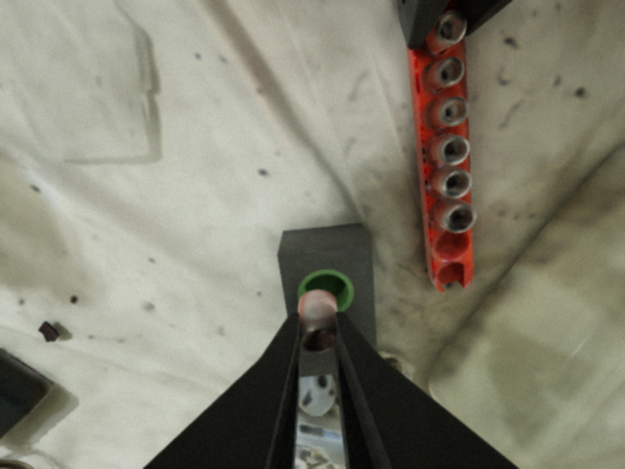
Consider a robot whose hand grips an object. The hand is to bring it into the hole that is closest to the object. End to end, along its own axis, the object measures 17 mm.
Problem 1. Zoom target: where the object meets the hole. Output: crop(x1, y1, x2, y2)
crop(260, 250, 370, 360)
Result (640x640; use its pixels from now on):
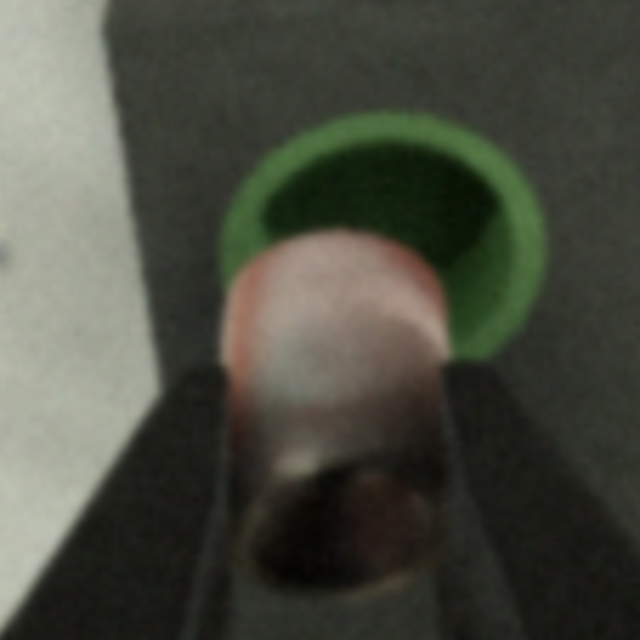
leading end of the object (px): (335, 312)
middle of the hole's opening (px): (382, 255)
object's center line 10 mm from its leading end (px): (339, 436)
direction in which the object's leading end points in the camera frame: [-0.01, -0.54, 0.84]
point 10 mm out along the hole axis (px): (389, 338)
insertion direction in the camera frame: [0.00, -0.35, 0.94]
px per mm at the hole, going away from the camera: 12.8
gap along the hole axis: 10.3 mm
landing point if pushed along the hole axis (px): (332, 228)
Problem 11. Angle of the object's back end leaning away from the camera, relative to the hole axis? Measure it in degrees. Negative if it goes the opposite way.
+13
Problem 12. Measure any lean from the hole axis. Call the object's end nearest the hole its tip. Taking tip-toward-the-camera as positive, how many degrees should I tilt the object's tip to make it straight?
-13 degrees
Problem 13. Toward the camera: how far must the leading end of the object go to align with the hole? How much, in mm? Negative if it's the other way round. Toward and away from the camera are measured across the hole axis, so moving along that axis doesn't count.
-2.3
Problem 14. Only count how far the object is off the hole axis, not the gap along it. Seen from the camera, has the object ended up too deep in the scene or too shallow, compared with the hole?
Too shallow
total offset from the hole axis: 4.1 mm
